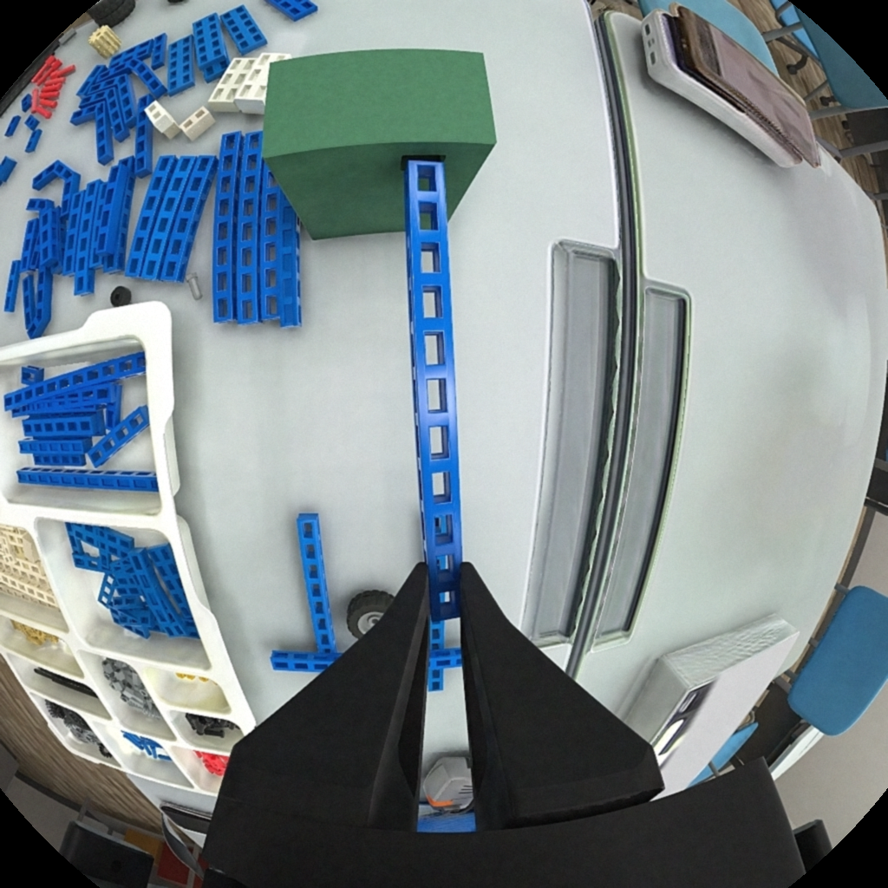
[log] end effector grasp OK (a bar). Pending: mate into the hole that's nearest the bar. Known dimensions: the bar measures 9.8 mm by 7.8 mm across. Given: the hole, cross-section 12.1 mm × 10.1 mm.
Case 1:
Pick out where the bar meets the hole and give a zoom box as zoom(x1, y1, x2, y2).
zoom(370, 120, 530, 280)
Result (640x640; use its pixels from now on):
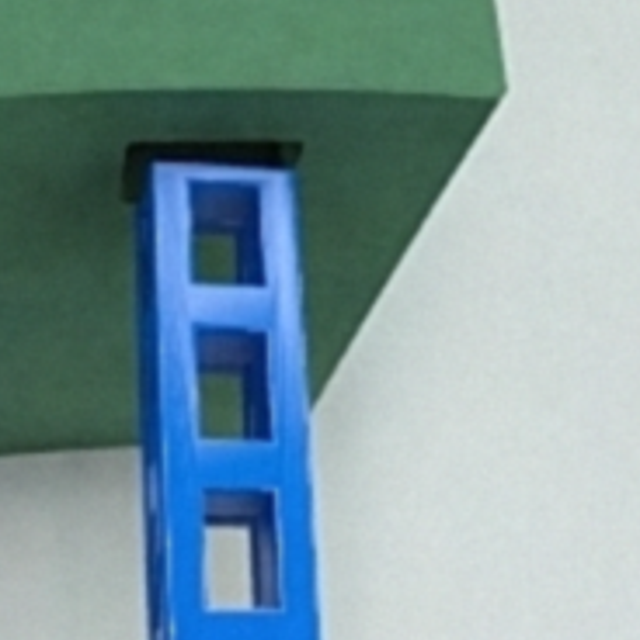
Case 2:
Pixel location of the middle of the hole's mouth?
(208, 172)
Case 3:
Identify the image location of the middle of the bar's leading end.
(212, 189)
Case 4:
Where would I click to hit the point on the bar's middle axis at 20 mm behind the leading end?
(223, 440)
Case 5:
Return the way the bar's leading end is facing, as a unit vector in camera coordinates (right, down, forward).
[-0.05, -0.98, -0.17]
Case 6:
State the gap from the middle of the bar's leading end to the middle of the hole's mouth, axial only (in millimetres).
2.7 mm
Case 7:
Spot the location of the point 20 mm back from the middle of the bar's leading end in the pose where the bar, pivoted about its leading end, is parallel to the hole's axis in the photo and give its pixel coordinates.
(232, 447)
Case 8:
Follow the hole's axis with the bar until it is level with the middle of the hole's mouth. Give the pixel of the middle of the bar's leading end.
(210, 157)
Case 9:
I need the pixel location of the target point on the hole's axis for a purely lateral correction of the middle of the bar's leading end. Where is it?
(211, 204)
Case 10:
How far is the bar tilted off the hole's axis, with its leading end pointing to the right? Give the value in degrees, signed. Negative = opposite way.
1.5
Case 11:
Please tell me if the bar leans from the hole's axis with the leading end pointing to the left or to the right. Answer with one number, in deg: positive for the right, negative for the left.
1.5
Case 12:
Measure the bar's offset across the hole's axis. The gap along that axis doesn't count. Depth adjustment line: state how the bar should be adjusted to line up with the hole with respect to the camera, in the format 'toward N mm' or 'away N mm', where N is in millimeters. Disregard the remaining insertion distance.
away 2.4 mm
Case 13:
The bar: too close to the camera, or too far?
Too close
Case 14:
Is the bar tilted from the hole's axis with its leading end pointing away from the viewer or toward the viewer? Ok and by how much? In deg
away, 4.9°
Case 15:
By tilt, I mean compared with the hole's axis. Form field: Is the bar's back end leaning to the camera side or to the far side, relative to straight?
The back end leans 4.9° to the camera side.
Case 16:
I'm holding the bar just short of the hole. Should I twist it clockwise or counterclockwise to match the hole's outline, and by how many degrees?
Counterclockwise, 4.3 degrees.
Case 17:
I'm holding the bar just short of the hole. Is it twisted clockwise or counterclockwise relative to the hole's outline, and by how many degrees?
Clockwise, 4.3 degrees.
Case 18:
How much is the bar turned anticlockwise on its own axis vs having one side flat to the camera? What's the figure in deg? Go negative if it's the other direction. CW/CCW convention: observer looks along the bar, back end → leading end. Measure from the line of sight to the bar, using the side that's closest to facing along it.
-11.8
